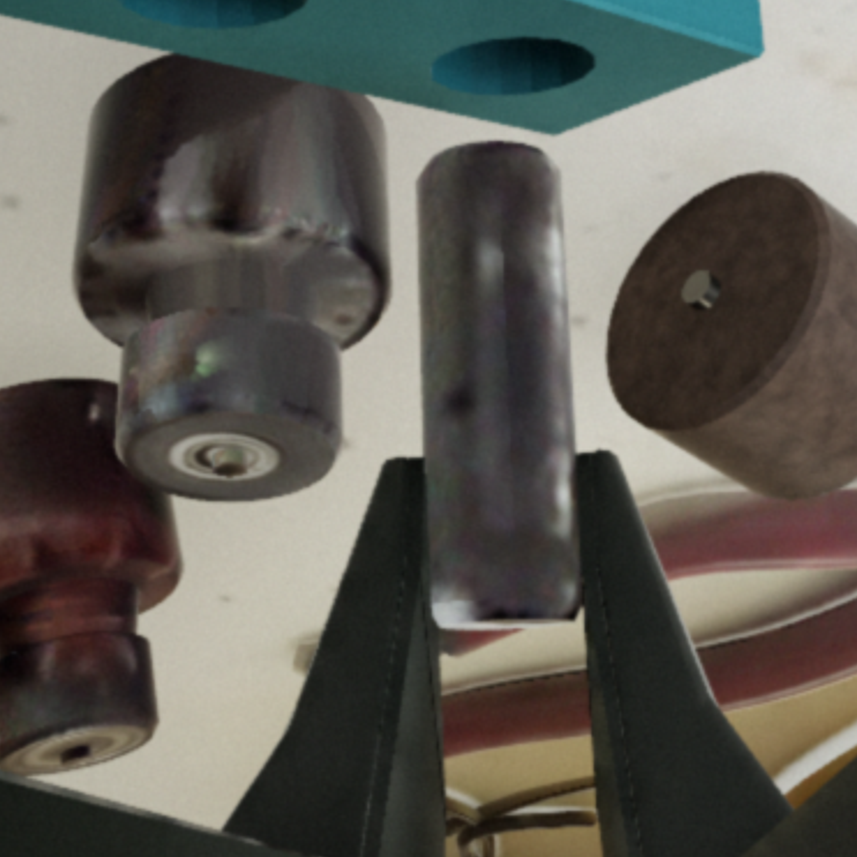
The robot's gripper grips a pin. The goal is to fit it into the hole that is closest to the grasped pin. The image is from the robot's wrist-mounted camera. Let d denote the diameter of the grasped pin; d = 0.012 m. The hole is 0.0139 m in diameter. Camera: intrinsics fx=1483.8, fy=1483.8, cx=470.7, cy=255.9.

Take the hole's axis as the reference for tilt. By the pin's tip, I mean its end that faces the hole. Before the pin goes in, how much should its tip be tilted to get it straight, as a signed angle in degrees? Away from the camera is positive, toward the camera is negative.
-5°

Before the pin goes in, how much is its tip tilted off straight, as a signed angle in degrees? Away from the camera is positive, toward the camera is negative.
+5°

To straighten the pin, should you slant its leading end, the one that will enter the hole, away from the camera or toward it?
toward

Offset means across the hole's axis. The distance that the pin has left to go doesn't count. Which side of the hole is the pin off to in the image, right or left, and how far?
Left, 2.5 mm
